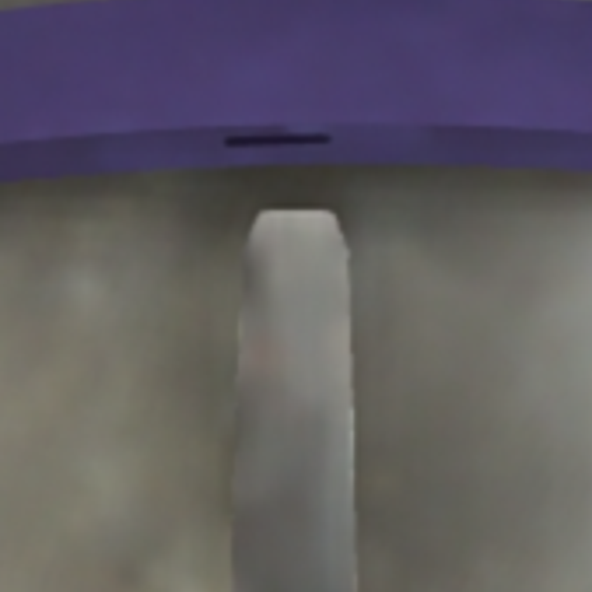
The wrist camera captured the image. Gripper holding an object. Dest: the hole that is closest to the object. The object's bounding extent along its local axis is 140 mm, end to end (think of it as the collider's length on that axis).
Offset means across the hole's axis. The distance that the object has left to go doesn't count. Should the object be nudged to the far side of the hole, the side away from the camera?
Yes
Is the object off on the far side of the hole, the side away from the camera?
No
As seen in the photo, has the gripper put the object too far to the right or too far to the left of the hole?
It has put it too far to the right.
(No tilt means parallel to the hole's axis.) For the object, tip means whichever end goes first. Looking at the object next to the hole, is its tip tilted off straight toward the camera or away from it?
Its tip is tilted off toward the camera.
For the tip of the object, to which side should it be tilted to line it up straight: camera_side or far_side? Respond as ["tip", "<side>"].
["tip", "far_side"]
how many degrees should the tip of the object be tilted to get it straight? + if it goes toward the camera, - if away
-15°
